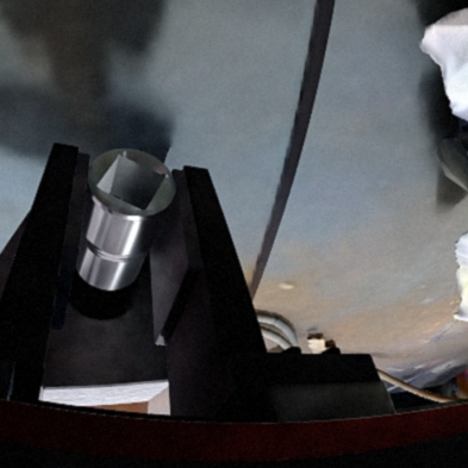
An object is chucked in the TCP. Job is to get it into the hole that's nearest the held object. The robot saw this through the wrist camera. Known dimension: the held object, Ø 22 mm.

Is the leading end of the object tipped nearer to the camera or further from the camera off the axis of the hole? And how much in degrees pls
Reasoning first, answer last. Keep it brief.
If it were straight, the object would be seen about 28° from end-on
It's seen about 33° from end-on
Its tail end leans 33 - 28 = 5° further from the camera, so its leading end points nearer to the camera
So: Nearer, 5°

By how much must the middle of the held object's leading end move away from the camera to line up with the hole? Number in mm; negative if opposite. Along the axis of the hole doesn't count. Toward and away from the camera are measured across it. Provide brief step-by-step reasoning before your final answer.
Leading end at (107, 262), hole at (101, 284)
Gap along the axis ≈ 8.4 mm
Pushed straight in, it lands at (103, 274)
Its miss has a component of 10.0 px further from the camera
Scale that way ≈ 2.85 px/mm
Offset = 10.0 / 2.85 = 3.5 mm
So: -3.5
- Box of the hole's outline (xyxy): [62, 250, 139, 319]
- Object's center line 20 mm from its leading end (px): (119, 223)
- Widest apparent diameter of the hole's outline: 77 px
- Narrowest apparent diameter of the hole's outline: 69 px
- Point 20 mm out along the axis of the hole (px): (111, 254)
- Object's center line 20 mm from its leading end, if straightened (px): (119, 228)
